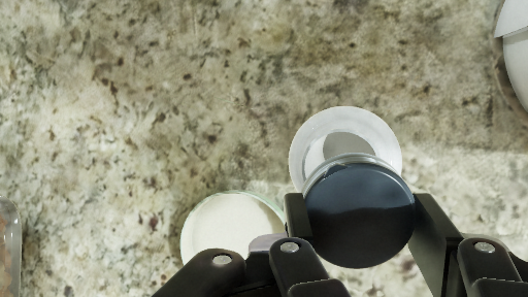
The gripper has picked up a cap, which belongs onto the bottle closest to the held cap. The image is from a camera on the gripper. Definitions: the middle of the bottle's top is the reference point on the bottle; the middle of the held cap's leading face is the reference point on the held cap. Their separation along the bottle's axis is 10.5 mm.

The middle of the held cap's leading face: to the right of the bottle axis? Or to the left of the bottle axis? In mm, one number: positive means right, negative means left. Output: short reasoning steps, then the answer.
Leading end at [352, 203], bottle at [341, 168]
Gap along the axis ≈ 10.5 mm
Pushed straight on, it lands at [353, 198]
Its miss has a component of 12.5 px right
Scale that way ≈ 2.56 px/mm
Offset = 12.5 / 2.56 = 4.9 mm
Final answer: 4.9
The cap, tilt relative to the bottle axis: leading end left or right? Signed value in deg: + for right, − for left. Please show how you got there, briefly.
Leading end at [352, 203]
10 mm back along its center line: [357, 214]
If it were straight, that would be at [352, 209]
The difference has a component of 5.1 px right
At about 2.89 px/mm, that's 5.1 / 2.89 = 1.8 mm
Its tail end leans asin(1.8 / 10) = 10° that way, so its leading end points left
Final answer: -10
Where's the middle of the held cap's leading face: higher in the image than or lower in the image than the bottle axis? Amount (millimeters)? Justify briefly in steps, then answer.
Leading end at [352, 203], bottle at [341, 168]
Gap along the axis ≈ 10.5 mm
Pushed straight on, it lands at [353, 198]
Its miss has a component of 30.0 px toward the bottom of the picture
Scale that way ≈ 2.5 px/mm
Offset = 30.0 / 2.5 = 12.0 mm
Final answer: lower, 12.0 mm
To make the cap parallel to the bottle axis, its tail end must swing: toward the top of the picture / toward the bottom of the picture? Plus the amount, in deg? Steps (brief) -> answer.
Leading end at [352, 203]
10 mm back along its center line: [357, 214]
If it were straight, that would be at [352, 209]
The difference has a component of 5.7 px toward the bottom of the picture
At about 2.8 px/mm, that's 5.7 / 2.8 = 2.0 mm
Its tail end leans asin(2.0 / 10) = 12° that way, so its leading end points toward the top of the picture
Final answer: up, 12°
